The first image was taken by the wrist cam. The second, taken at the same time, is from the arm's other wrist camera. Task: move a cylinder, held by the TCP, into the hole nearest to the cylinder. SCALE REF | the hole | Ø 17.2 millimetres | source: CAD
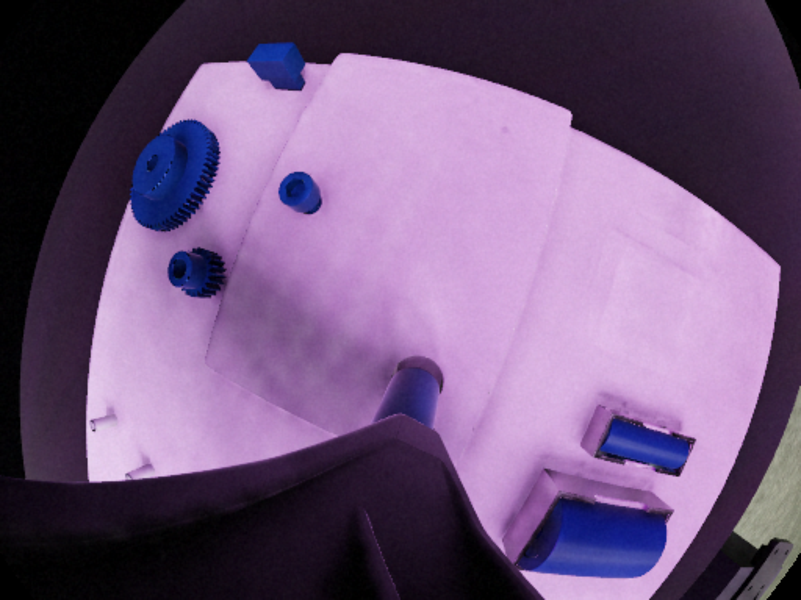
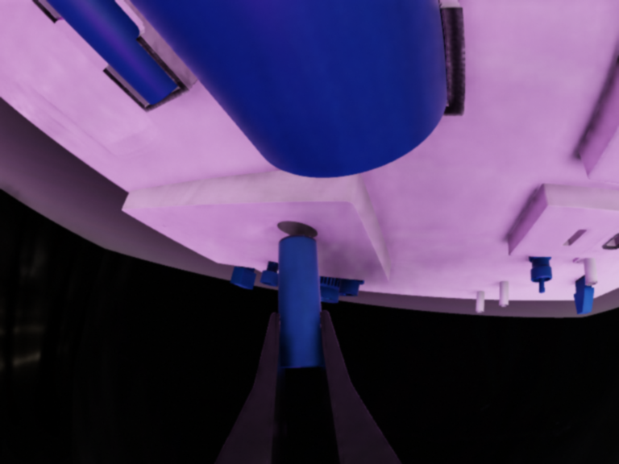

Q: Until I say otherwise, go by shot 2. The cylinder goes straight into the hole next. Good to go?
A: No. Swing the cylinder's tail end 13° left and 9° away from the camera, pivoting on its leading end. Move the cylinder 1 mm left and 1 mm away from the camera. Then slide it straight in.
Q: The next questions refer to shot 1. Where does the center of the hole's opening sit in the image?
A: [417, 381]
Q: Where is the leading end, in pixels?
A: [414, 389]
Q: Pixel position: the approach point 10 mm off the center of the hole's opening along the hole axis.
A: [415, 387]
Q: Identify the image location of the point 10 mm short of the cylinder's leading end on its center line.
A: [409, 404]
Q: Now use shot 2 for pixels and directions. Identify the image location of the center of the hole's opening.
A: [297, 230]
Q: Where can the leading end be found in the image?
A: [297, 242]
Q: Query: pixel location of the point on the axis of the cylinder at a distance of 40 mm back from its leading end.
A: [301, 341]
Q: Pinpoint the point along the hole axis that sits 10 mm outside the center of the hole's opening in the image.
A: [292, 252]
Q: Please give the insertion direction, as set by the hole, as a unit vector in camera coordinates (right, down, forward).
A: [0.20, -0.91, 0.35]
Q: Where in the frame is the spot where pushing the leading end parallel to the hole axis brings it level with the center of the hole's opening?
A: [300, 230]
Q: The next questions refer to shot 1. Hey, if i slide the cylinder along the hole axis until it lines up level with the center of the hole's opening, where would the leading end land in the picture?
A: [415, 385]
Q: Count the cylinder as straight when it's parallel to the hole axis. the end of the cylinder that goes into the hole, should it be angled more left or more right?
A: left
